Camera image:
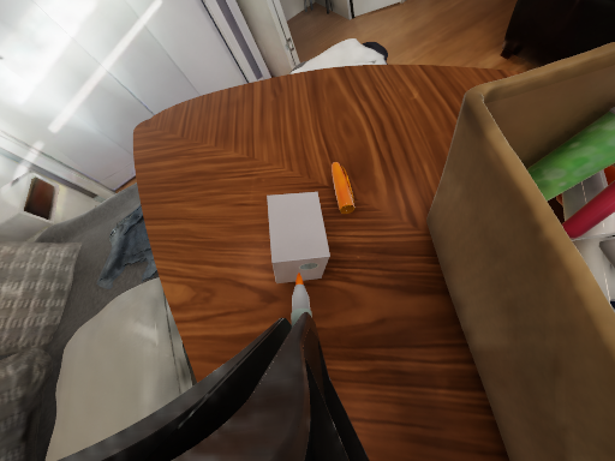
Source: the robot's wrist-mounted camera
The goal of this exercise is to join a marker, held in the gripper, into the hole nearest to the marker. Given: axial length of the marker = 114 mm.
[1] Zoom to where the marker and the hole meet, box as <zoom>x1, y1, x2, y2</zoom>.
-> <zoom>240, 240, 370, 370</zoom>
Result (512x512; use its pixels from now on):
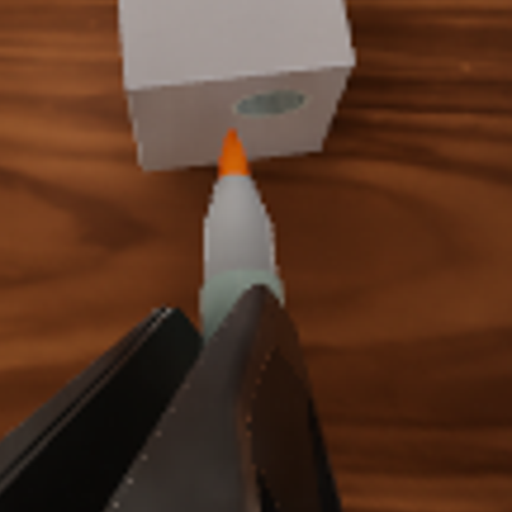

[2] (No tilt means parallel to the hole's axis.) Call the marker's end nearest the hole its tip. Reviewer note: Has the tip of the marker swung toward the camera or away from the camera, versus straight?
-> The tip has swung 12° away from the camera.

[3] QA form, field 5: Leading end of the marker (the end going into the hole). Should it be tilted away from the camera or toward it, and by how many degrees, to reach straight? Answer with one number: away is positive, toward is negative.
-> -12°

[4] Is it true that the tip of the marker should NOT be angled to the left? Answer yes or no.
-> no

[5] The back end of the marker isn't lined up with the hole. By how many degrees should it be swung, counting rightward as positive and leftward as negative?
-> +3°

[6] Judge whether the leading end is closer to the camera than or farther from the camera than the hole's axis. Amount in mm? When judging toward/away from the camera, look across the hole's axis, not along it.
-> Can't tell exactly from this view: probably between 11.0 mm closer and 1.0 mm closer. A closer look or another angle would help.

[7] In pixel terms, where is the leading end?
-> [231, 128]

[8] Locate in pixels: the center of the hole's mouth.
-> [271, 104]

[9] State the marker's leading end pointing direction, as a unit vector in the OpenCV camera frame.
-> [-0.07, -0.77, 0.64]

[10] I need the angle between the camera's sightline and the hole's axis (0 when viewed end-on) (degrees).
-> 72

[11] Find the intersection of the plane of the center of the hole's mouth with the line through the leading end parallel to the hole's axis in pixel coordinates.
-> [227, 101]

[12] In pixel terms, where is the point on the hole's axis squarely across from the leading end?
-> [274, 130]
